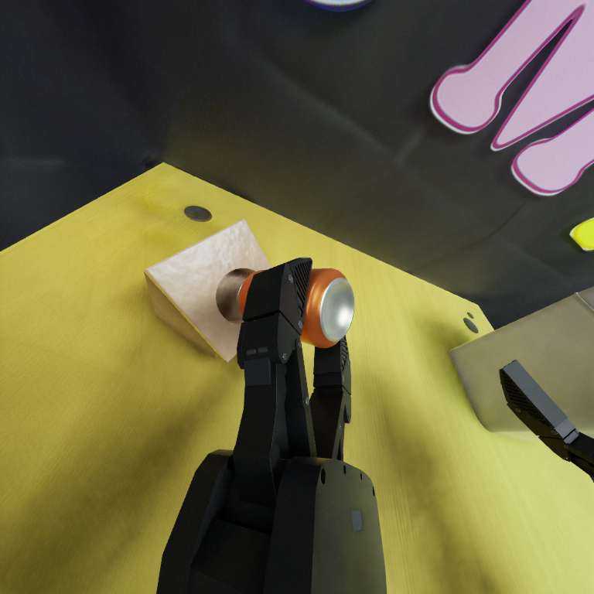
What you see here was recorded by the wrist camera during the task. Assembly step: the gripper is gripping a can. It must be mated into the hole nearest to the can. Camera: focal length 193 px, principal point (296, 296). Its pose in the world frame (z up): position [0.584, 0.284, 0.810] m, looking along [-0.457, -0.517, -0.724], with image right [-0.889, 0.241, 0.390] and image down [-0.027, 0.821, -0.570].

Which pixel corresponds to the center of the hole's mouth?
(245, 296)
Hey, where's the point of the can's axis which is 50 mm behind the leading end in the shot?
(284, 301)
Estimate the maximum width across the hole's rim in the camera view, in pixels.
57 px
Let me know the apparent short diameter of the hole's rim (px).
53 px
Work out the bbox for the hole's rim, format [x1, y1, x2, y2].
[216, 268, 269, 324]
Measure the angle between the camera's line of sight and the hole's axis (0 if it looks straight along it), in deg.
25°
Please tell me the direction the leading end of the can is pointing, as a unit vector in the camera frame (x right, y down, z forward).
[-0.72, -0.08, 0.68]
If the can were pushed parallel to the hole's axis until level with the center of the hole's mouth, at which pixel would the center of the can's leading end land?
(251, 297)
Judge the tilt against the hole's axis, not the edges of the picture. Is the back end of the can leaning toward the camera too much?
No
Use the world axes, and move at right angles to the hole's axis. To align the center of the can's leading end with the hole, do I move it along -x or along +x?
+x
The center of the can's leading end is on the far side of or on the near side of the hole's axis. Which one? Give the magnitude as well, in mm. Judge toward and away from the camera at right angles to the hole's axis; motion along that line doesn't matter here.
far side, 8.1 mm
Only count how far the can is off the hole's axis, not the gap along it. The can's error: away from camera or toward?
Away from the camera.
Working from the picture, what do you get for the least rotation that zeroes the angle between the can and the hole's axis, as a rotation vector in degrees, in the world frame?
[1, 5, -4]
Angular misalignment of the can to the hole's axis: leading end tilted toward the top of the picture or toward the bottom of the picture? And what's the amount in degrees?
up, 1°
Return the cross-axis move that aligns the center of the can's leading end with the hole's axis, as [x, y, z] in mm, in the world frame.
[7.9, 0.8, 1.7]
